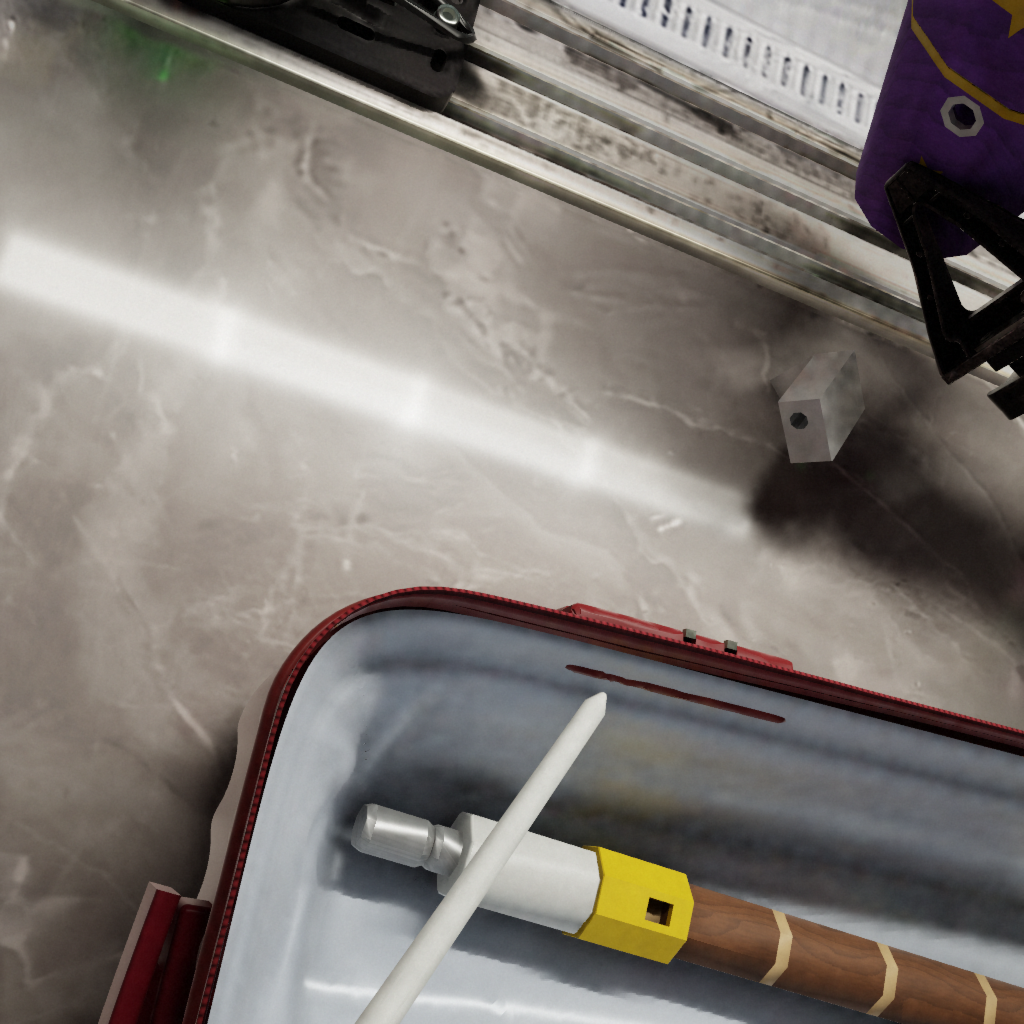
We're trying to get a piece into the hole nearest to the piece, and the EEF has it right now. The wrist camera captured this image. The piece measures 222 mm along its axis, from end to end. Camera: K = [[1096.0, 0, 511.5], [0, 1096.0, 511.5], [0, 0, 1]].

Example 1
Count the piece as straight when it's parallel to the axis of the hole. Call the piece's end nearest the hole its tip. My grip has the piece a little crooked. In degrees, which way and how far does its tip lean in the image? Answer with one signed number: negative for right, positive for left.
4.9°

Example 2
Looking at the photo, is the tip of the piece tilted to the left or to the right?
To the left.

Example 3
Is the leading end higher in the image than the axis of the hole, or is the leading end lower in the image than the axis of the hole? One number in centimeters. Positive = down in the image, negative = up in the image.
-0.57

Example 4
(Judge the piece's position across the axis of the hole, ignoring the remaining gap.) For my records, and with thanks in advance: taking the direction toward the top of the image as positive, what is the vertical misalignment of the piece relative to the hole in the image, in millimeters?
+5.7 mm

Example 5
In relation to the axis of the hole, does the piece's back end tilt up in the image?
yes

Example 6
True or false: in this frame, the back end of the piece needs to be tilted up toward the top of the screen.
False

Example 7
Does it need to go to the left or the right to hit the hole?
left

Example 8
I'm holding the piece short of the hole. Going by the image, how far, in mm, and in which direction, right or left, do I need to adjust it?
3.0 mm, left

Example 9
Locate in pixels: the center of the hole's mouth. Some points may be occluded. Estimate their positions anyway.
[798, 420]

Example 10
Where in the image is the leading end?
[603, 695]

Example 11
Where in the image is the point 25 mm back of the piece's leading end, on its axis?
[568, 746]

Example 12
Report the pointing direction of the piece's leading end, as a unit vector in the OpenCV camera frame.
[0.40, -0.34, 0.85]

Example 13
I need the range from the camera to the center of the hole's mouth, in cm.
43.3 cm

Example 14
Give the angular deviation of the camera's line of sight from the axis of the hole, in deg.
29.0

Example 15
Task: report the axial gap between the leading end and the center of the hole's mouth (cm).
18.35

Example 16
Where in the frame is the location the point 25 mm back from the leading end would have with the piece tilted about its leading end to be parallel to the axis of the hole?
[558, 757]

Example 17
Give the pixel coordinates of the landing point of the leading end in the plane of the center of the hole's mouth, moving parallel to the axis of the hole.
[808, 409]

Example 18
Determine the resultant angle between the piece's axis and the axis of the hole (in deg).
10.8
